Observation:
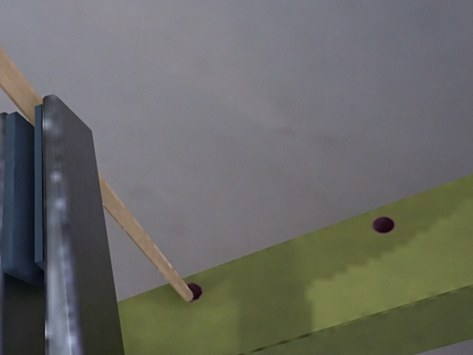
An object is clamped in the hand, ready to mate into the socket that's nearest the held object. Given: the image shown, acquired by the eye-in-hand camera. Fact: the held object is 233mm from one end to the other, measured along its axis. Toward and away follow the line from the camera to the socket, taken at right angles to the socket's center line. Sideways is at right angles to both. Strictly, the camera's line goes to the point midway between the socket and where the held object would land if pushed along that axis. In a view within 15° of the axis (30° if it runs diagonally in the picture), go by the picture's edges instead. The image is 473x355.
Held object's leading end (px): (187, 295)
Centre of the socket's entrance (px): (193, 291)
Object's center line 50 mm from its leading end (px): (135, 231)
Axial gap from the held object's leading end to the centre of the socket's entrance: 0.0014 m
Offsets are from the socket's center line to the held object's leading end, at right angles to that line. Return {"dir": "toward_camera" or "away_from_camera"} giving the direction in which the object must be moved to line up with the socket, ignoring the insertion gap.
{"dir": "away_from_camera"}
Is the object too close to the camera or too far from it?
Too close
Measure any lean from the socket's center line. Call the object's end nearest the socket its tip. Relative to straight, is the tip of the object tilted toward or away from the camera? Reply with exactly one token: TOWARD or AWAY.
AWAY
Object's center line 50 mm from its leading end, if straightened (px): (126, 218)
